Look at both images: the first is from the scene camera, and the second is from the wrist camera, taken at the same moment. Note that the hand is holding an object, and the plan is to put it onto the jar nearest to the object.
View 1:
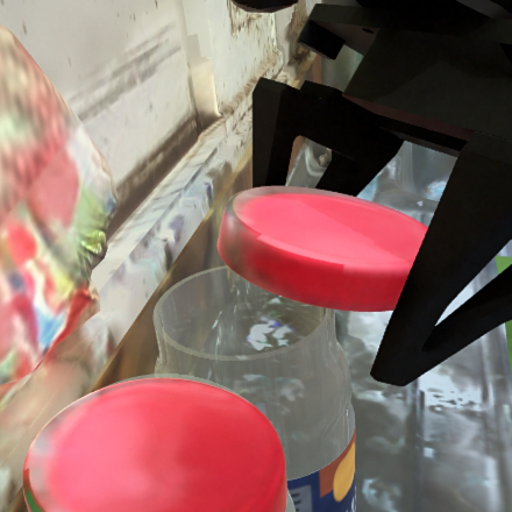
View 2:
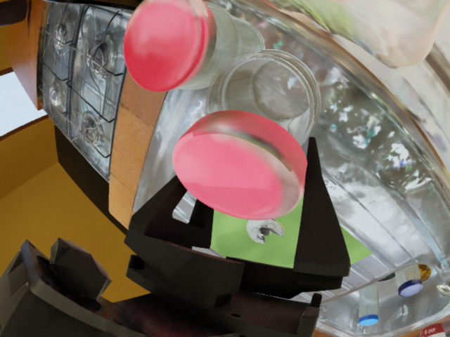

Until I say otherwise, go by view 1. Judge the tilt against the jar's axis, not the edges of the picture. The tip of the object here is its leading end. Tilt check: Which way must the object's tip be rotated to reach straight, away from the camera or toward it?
The tip must be rotated 5.1° away from the camera.

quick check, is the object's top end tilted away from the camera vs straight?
yes

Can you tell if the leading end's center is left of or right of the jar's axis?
Right

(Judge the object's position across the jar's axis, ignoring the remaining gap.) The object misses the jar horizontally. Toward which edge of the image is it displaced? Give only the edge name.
right

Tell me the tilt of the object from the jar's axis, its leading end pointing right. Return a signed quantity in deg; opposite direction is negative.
-15.8

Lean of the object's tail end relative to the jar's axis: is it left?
No
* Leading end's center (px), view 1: (316, 261)
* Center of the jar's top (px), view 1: (239, 305)
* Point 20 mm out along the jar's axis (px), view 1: (233, 258)
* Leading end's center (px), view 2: (242, 163)
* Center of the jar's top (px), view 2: (255, 110)
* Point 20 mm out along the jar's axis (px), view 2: (244, 119)
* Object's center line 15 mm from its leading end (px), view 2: (233, 183)
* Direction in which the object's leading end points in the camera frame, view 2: [0.38, -0.69, 0.62]
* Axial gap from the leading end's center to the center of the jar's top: 13.1 mm
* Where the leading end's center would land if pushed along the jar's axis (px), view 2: (249, 154)
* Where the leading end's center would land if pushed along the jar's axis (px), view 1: (317, 292)

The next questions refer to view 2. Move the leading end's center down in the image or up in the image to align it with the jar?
Up

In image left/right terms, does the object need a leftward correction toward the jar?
No

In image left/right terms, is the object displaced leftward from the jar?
Yes
